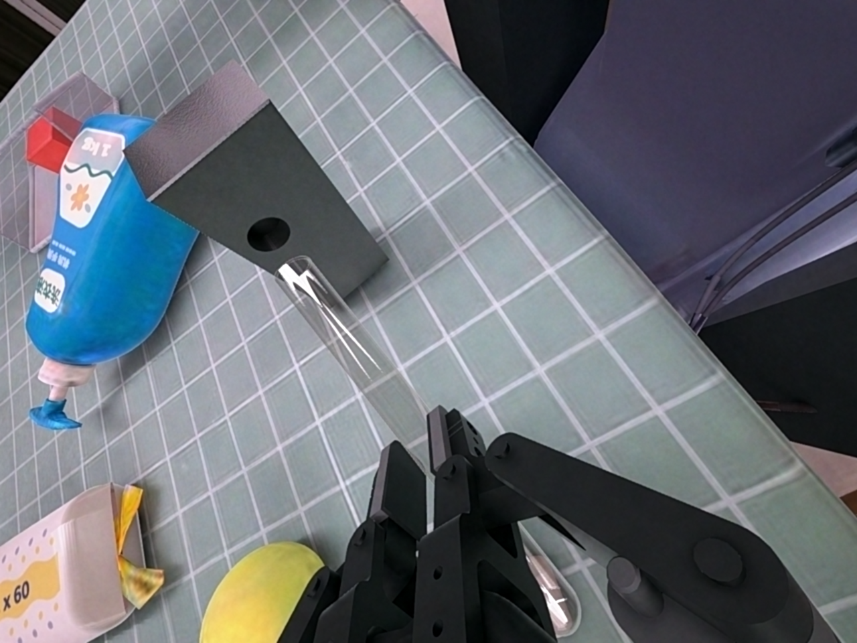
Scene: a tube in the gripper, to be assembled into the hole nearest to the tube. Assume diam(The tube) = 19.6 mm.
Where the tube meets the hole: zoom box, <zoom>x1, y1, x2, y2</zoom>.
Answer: <zoom>170, 150, 430, 410</zoom>
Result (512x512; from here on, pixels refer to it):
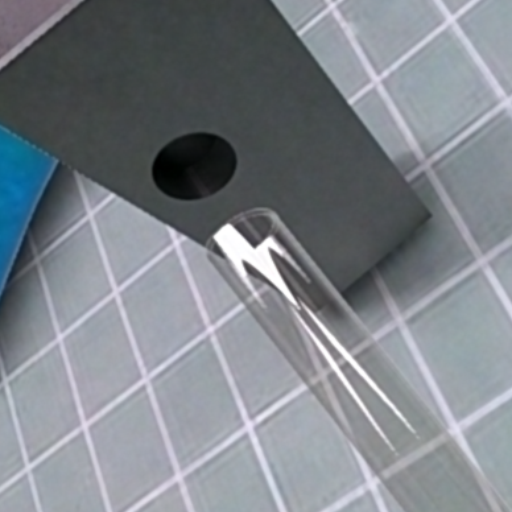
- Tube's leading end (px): (241, 235)
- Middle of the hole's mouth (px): (196, 167)
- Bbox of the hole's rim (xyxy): [151, 132, 237, 200]
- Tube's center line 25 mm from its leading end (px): (303, 313)
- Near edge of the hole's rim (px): (176, 138)
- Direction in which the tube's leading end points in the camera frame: [-0.63, -0.77, 0.10]

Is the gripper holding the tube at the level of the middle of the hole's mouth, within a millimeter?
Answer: No
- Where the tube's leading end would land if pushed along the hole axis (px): (202, 177)

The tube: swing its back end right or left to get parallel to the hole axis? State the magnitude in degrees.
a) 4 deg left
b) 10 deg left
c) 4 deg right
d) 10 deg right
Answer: a

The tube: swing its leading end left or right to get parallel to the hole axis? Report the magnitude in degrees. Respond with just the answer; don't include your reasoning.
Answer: 4 deg right

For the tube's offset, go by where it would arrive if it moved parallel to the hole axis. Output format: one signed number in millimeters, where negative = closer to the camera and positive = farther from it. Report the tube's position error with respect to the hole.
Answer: 3

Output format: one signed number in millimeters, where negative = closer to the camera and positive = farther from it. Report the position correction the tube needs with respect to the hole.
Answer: -3

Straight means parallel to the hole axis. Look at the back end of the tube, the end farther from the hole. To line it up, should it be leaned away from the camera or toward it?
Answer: Toward it
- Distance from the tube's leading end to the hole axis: 3 mm
